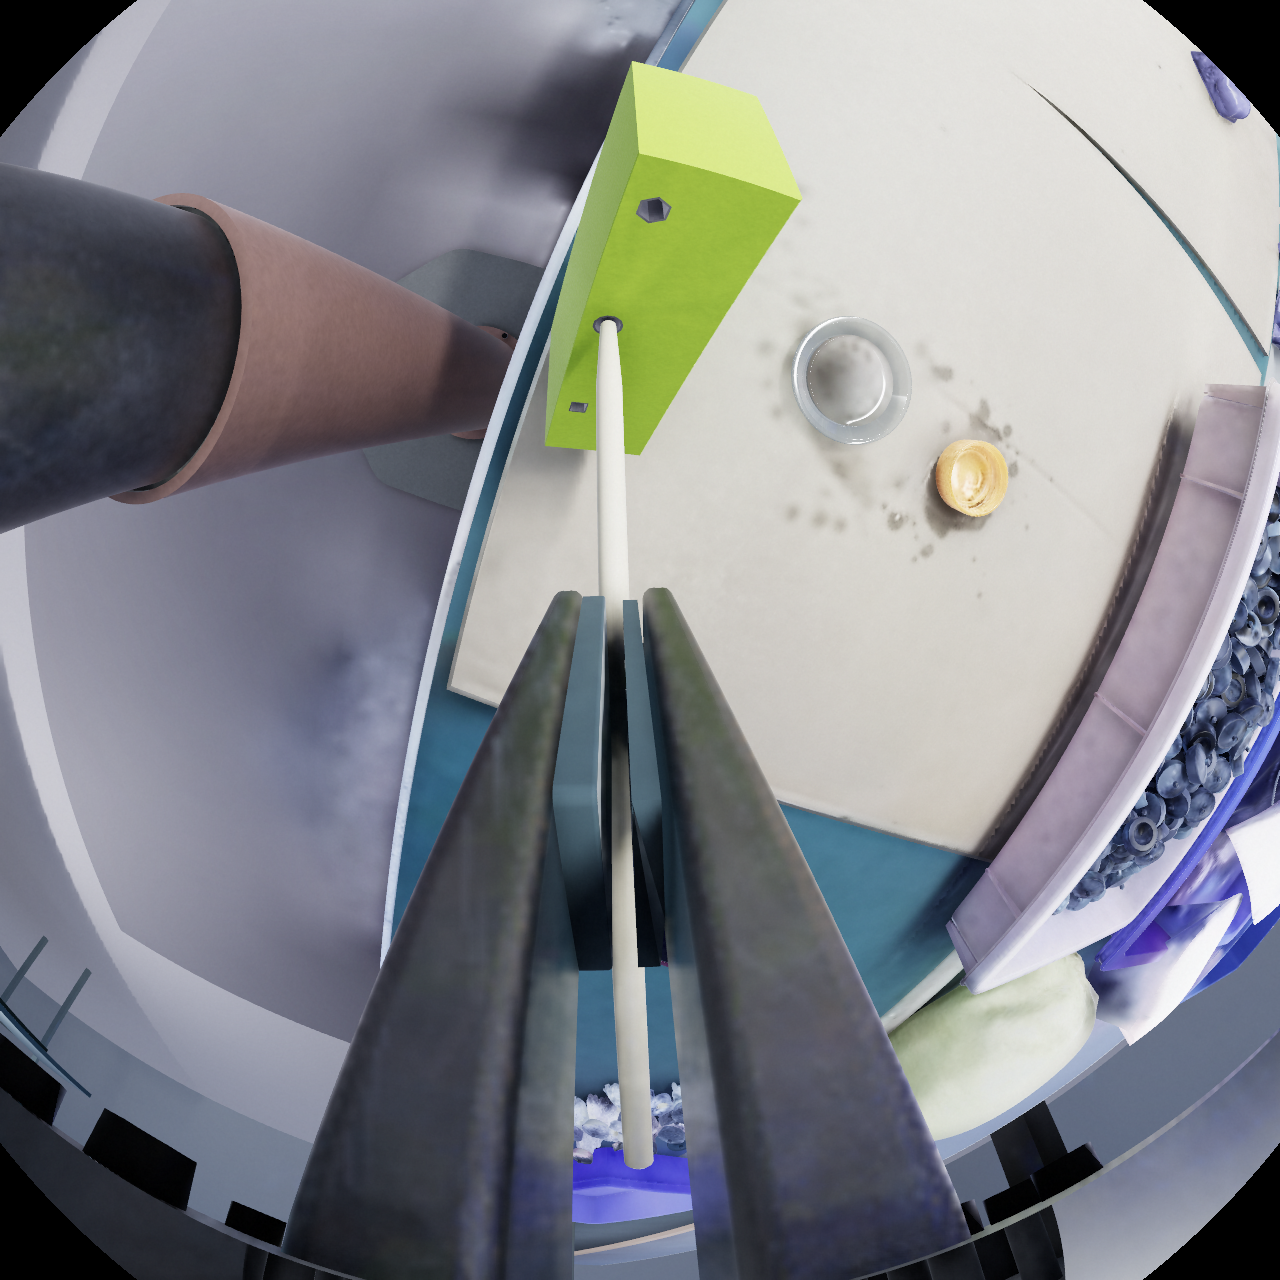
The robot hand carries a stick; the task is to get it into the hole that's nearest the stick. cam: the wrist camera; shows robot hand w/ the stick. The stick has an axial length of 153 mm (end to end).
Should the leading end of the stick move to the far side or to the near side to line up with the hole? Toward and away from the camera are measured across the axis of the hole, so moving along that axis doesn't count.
far side
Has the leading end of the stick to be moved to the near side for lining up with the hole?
no
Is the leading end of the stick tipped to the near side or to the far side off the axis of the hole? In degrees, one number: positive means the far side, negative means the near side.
+5.4
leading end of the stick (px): (608, 324)
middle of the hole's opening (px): (607, 325)
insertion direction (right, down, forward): [-0.03, -0.98, 0.20]
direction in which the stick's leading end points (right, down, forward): [-0.04, -0.96, 0.29]
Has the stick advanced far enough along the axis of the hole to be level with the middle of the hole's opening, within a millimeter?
no
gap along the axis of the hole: 3.5 mm
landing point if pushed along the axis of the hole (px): (608, 313)
